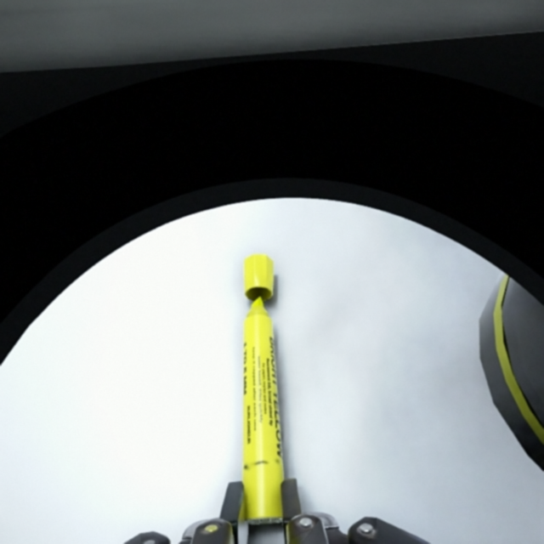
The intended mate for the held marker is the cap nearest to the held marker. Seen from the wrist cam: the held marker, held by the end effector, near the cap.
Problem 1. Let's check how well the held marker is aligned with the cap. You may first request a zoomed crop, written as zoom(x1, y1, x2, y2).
zoom(200, 270, 300, 370)
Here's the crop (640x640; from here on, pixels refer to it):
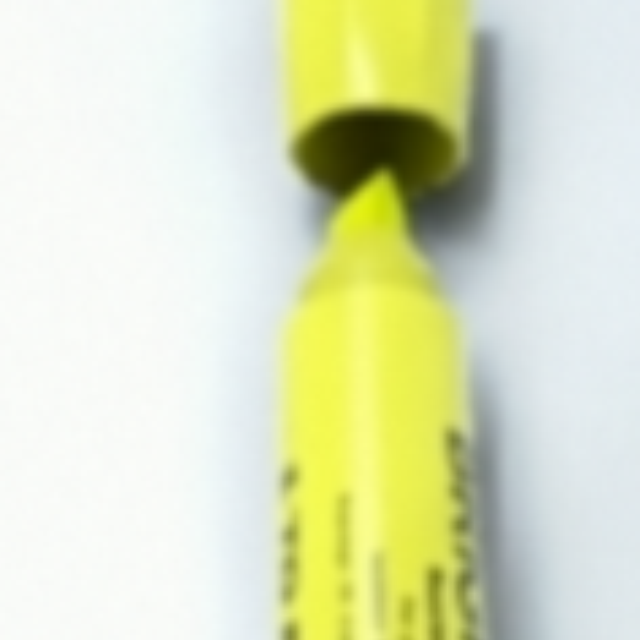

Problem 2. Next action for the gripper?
It's lined up and straight, so guide it straight in.
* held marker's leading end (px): (370, 180)
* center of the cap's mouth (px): (376, 154)
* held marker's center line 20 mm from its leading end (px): (377, 374)
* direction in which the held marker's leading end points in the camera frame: [-0.05, -0.78, 0.62]
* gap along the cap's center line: 3 mm
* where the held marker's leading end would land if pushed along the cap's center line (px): (370, 156)
